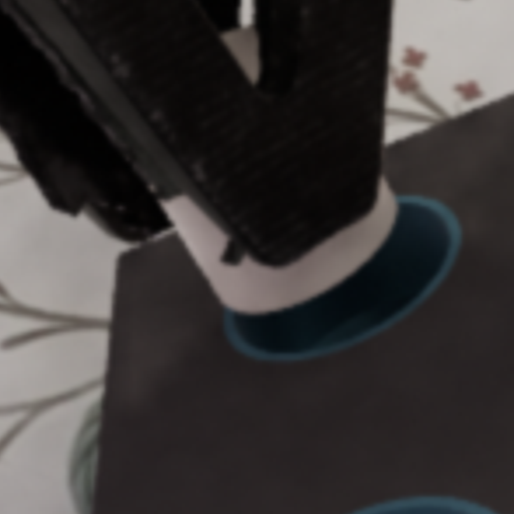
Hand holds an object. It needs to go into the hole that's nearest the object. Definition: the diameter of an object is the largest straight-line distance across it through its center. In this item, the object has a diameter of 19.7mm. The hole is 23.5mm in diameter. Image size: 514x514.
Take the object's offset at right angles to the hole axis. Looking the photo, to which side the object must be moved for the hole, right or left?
Right
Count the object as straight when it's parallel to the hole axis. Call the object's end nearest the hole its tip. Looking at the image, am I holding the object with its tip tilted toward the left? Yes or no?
No
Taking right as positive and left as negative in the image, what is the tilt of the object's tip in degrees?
3°
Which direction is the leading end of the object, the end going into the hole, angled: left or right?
right
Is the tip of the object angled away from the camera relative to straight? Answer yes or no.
no
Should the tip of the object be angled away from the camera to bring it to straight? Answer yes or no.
yes
